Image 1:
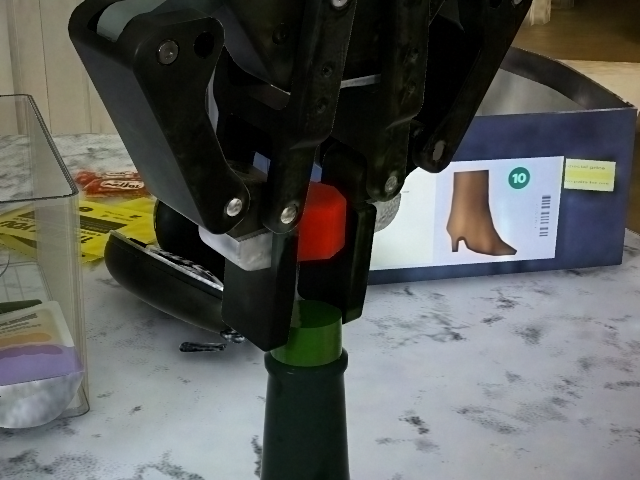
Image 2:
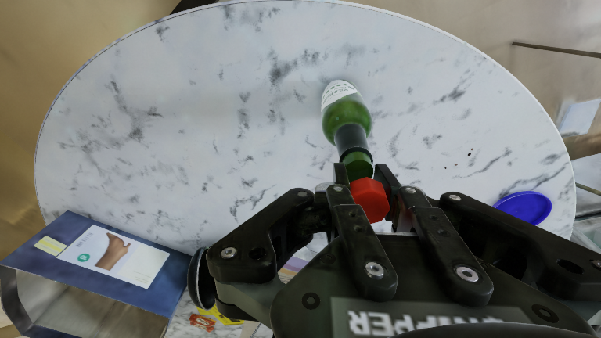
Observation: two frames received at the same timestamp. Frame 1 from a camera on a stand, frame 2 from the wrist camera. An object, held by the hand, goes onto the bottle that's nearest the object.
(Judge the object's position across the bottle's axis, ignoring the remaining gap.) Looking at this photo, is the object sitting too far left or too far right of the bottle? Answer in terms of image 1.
It's sitting too far left.
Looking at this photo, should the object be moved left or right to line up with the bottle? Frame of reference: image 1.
It should be moved right.
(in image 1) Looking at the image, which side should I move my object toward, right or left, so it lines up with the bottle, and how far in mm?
Right, 1.9 mm
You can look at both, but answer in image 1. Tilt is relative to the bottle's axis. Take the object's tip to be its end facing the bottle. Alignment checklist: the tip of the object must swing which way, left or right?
right
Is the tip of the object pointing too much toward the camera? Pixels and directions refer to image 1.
No
